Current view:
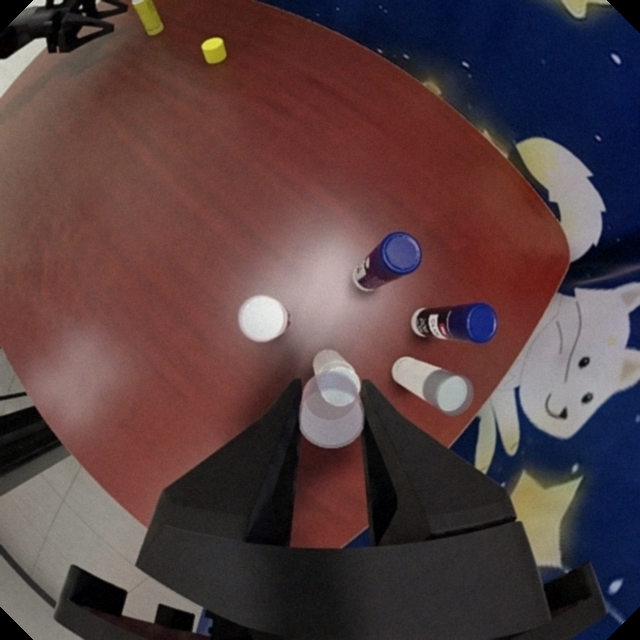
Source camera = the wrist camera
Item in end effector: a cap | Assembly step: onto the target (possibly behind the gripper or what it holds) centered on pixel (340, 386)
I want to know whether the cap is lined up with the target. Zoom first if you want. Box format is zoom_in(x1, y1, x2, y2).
zoom_in(270, 340, 390, 460)
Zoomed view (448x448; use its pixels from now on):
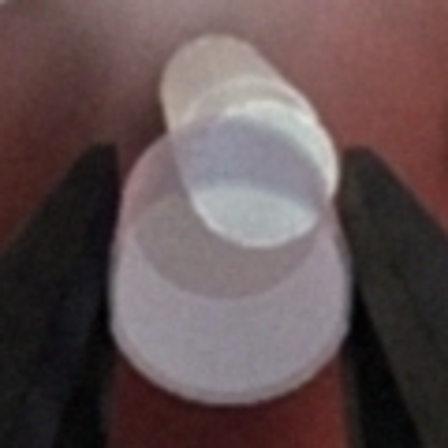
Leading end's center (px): [226, 214]
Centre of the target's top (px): [263, 175]
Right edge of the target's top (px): [338, 173]
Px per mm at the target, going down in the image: 6.5
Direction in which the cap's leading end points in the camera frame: [0.02, -0.10, 1.00]
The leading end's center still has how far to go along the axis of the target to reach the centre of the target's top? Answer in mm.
Hard to tell when looking along the axis: roughly 16 to 34 mm. A side view would help.
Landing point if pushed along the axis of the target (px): [208, 162]
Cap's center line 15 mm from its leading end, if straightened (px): [239, 249]
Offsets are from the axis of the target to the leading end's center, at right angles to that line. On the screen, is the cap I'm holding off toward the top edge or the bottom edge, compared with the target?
top
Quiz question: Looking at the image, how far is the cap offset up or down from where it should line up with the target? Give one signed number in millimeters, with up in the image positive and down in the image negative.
+2 mm
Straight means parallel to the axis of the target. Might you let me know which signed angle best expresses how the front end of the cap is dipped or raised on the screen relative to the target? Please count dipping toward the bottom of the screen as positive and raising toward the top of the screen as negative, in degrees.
-6°
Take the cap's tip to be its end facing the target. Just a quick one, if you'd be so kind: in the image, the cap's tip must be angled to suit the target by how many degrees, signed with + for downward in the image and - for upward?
+6°
